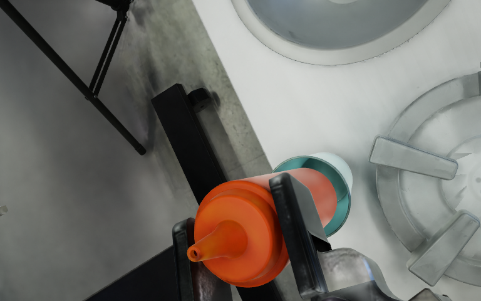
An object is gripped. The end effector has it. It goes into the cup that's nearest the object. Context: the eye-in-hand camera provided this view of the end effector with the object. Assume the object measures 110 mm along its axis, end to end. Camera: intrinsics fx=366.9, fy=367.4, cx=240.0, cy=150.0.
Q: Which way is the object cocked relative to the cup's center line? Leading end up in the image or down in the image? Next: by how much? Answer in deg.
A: 4° down

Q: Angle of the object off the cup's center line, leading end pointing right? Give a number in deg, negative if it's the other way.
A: 3

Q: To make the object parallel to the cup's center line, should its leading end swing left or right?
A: left

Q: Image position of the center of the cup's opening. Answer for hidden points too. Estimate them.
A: (305, 198)

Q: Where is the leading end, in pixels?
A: (304, 199)

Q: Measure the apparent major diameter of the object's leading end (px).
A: 65

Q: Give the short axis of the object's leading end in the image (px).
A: 61

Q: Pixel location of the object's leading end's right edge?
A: (337, 202)

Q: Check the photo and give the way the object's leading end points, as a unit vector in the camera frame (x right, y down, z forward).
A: [0.41, -0.01, 0.91]

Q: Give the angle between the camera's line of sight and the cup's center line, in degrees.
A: 17

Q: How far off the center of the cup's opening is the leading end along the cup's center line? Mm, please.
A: 3 mm

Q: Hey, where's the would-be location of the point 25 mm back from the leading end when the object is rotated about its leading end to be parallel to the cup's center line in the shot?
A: (294, 210)

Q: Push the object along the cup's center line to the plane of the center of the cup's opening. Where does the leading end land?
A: (306, 198)
